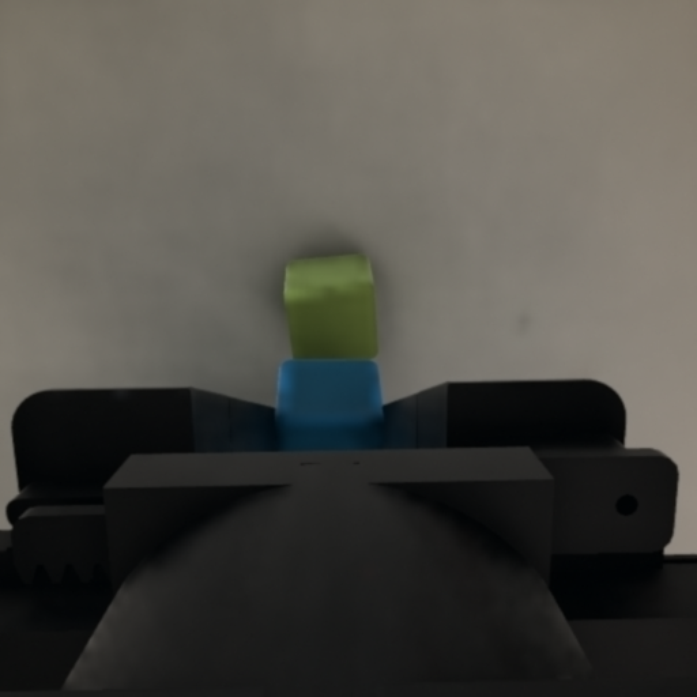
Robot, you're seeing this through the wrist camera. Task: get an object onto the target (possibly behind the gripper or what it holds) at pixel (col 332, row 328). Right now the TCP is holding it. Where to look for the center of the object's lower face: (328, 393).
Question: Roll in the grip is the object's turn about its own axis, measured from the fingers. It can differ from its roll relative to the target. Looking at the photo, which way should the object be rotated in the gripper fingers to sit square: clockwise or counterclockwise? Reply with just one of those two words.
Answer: counterclockwise
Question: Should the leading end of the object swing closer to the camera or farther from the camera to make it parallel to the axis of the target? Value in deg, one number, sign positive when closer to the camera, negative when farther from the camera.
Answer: -5
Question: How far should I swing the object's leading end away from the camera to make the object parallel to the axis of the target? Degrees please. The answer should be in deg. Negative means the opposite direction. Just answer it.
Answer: 5
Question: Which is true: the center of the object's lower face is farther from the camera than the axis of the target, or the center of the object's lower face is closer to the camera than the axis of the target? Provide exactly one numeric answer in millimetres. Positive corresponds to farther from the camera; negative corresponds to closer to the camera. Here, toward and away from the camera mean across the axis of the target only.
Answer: 9.6
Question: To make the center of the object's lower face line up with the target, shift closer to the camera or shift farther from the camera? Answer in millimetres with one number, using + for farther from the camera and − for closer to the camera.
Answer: -9.6
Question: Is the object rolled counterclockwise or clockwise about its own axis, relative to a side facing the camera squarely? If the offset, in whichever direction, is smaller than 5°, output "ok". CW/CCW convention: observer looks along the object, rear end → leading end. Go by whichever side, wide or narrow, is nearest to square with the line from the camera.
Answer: ok
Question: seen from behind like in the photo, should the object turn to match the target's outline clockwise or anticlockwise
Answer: anticlockwise
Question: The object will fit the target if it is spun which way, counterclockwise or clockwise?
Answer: counterclockwise
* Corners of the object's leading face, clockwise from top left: (281, 356), (377, 356), (372, 428), (283, 428)
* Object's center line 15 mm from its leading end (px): (329, 429)
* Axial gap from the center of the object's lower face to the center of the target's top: 20.7 mm
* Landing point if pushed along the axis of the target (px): (327, 356)
